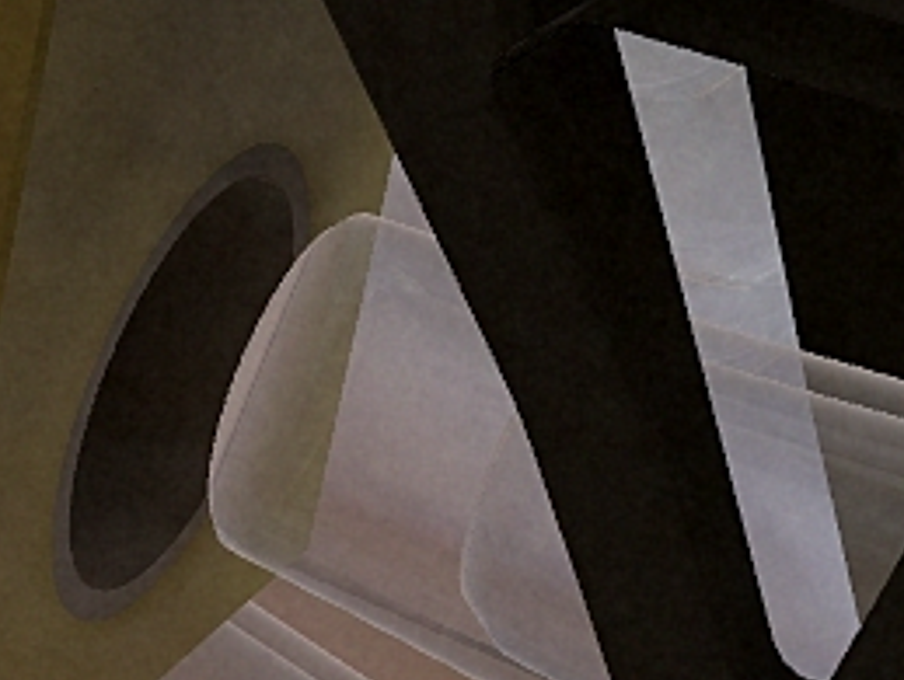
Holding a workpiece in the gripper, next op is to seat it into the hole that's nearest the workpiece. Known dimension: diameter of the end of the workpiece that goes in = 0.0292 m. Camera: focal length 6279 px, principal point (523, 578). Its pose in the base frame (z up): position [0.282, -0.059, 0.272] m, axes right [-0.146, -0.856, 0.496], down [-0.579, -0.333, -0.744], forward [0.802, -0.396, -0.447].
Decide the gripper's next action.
Move the workpiece 3.2 mm down in the image. Then guide it straight in.

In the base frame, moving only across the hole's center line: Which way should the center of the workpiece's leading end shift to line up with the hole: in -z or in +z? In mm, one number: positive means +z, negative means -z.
-2.8

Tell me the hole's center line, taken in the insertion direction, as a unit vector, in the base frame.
[0.57, 0.77, -0.28]

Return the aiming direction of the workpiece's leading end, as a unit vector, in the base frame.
[0.55, 0.79, -0.27]

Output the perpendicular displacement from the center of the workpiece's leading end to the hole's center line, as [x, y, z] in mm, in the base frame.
[-1.7, 0.2, -2.8]
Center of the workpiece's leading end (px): (289, 377)
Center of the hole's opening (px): (183, 383)
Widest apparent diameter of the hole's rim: 447 px
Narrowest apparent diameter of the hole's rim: 150 px
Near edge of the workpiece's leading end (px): (238, 354)
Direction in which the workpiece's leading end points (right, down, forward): [-0.89, -0.38, 0.25]
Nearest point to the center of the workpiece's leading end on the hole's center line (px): (269, 420)
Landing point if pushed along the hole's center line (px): (203, 340)
